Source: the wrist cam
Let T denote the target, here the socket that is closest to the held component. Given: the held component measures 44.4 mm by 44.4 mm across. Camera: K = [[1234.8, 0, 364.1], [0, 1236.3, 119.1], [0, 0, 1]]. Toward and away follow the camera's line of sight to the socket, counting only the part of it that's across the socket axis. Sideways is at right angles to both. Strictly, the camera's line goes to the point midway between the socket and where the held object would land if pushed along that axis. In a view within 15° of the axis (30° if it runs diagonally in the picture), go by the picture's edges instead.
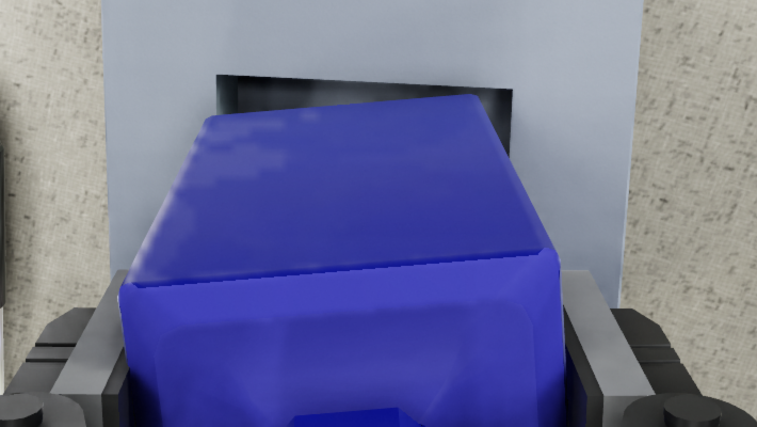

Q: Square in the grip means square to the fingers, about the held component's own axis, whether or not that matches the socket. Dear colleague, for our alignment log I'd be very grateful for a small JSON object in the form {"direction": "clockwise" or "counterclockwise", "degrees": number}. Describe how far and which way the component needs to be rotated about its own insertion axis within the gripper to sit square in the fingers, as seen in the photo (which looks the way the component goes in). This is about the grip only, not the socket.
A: {"direction": "clockwise", "degrees": 5}

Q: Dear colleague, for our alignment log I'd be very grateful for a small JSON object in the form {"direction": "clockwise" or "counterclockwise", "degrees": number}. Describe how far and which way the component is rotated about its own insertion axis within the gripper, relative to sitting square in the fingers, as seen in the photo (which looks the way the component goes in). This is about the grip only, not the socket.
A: {"direction": "counterclockwise", "degrees": 5}

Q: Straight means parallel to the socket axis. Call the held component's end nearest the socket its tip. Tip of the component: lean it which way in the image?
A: Right

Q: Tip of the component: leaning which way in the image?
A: Left

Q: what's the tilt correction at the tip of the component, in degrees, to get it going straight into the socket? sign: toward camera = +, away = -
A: +4°

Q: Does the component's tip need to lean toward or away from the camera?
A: It needs to lean toward the camera.

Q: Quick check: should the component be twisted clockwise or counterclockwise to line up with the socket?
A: clockwise

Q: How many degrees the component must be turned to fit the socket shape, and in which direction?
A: 6° clockwise
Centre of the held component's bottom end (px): (353, 235)
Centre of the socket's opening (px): (359, 223)
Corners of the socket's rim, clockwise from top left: (214, 73), (513, 87), (499, 369), (218, 348)
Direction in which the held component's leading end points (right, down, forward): [-0.01, -0.22, 0.98]
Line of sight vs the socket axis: 21 degrees
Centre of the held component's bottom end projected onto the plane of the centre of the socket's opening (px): (358, 222)
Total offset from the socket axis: 0.2 mm
